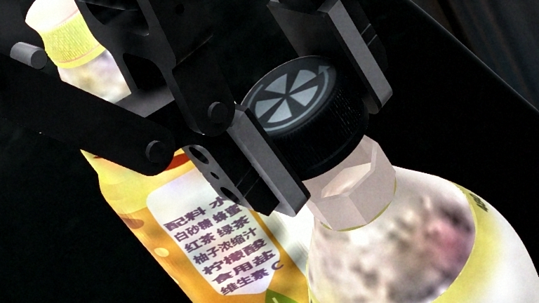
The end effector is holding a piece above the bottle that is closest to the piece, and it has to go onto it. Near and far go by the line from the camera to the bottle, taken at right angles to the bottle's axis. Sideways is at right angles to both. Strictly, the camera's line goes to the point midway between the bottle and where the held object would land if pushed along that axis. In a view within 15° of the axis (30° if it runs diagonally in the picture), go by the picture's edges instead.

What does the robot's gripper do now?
Swing the piece's upper end 4 deg to the near side, pivoting on its lower end. Then guide it straight on.
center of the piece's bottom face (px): [316, 137]
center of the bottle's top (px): [335, 165]
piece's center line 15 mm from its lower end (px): [288, 98]
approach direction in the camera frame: [0.45, 0.64, 0.62]
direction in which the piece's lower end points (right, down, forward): [0.49, 0.66, 0.56]
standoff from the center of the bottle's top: 12.2 mm
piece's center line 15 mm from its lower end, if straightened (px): [291, 99]
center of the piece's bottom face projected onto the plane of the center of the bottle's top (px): [335, 166]
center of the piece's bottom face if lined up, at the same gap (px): [316, 137]
